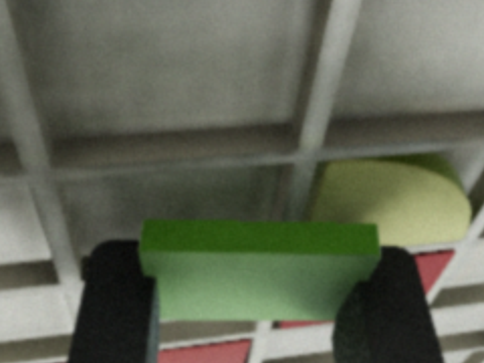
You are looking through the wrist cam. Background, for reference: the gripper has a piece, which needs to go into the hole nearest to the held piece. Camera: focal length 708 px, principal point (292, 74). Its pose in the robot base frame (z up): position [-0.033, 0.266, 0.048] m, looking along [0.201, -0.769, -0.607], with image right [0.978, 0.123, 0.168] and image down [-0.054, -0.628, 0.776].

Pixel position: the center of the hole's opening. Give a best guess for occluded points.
(178, 227)

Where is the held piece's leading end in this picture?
(255, 261)

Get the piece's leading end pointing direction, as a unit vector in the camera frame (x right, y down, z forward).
[-0.02, -0.83, 0.56]

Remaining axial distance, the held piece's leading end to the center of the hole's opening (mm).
6.1 mm

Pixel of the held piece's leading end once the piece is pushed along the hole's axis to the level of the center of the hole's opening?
(249, 217)

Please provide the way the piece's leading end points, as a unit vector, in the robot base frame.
[0.14, 0.09, -0.99]

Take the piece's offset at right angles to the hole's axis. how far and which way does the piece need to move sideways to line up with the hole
9.0 mm left

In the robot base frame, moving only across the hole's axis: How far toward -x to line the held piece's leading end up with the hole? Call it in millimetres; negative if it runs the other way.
8.9

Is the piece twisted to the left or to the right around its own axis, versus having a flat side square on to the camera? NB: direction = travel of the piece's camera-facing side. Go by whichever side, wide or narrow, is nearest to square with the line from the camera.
right

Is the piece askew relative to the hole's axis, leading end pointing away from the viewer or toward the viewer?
toward

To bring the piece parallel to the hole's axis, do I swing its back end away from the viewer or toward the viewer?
toward

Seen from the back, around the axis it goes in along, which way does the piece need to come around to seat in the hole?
Clockwise

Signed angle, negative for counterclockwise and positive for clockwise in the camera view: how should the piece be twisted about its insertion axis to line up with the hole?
2°

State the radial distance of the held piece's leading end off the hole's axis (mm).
9.0
